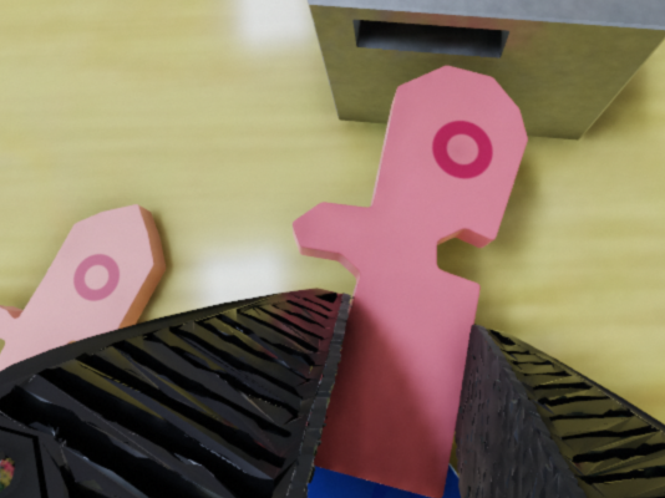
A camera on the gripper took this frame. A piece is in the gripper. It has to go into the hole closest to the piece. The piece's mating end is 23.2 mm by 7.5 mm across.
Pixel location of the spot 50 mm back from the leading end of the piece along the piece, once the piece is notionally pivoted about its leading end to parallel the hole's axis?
(445, 377)
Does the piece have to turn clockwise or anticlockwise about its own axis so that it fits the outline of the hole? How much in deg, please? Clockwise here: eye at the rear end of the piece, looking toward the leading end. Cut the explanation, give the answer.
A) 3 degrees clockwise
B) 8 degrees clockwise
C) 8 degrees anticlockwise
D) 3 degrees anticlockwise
C
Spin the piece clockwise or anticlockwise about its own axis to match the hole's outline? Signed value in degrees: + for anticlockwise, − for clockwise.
8
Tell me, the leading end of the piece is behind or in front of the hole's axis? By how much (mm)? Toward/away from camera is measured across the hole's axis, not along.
Behind, 5.7 mm
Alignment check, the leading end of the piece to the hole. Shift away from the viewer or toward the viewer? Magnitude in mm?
Toward, 5.7 mm
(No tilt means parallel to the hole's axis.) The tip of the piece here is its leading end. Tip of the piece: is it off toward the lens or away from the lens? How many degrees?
Away from the lens, 4°
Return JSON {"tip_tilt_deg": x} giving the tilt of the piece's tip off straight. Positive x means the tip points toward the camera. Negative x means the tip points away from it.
{"tip_tilt_deg": -4}
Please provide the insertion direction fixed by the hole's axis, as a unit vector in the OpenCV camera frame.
[0.10, -0.96, 0.27]
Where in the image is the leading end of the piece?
(466, 79)
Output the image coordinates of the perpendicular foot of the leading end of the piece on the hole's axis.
(427, 62)
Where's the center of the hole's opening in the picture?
(429, 39)
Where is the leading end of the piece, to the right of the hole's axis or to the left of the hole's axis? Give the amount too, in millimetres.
Right, 6.9 mm
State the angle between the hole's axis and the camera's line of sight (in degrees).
62 degrees
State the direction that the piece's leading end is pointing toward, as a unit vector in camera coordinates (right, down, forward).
[0.26, -0.91, 0.31]
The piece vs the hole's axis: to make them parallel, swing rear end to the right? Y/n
Yes
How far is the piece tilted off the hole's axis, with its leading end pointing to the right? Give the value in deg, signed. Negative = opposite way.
9
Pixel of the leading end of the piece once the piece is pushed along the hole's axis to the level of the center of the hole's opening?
(468, 57)
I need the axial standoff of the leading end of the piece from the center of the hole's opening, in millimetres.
4.4 mm
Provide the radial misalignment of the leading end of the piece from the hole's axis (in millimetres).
9.0 mm
